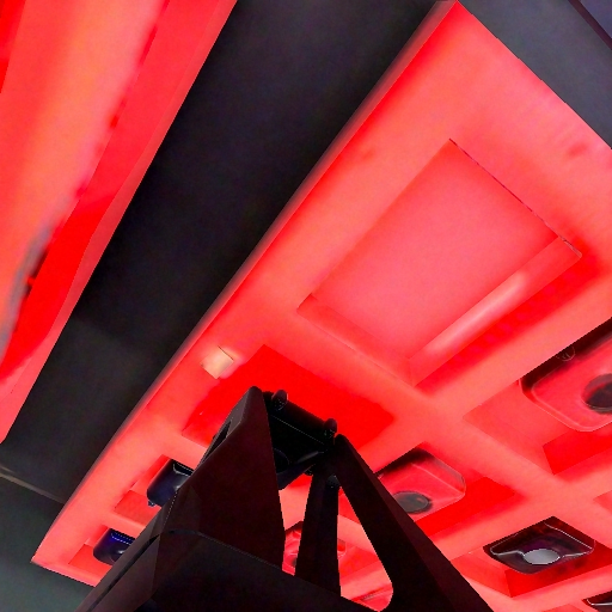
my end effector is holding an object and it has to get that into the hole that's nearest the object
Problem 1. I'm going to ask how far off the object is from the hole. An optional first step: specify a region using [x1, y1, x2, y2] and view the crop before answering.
[100, 180, 470, 550]
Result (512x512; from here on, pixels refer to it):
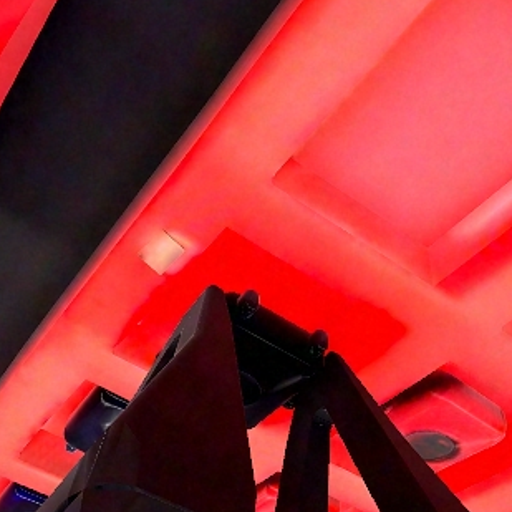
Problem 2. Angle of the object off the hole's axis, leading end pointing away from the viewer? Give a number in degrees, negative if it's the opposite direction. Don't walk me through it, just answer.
1.4
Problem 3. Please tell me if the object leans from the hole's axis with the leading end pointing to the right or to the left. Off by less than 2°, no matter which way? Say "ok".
ok
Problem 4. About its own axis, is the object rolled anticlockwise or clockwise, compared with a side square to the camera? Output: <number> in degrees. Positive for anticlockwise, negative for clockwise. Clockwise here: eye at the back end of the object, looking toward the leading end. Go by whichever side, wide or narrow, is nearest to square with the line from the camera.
-25.9
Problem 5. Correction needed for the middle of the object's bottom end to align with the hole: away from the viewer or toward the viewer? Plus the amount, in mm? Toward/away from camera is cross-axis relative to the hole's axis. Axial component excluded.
5.2 mm toward
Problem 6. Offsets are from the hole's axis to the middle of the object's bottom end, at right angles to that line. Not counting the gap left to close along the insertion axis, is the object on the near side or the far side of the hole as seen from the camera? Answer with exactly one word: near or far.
far
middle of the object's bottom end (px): (237, 353)
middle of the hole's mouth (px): (240, 338)
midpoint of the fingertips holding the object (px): (263, 335)
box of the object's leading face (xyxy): [146, 280, 335, 415]
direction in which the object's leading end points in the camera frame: [0.08, -0.54, 0.84]
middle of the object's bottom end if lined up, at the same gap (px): (239, 341)
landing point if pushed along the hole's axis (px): (238, 350)
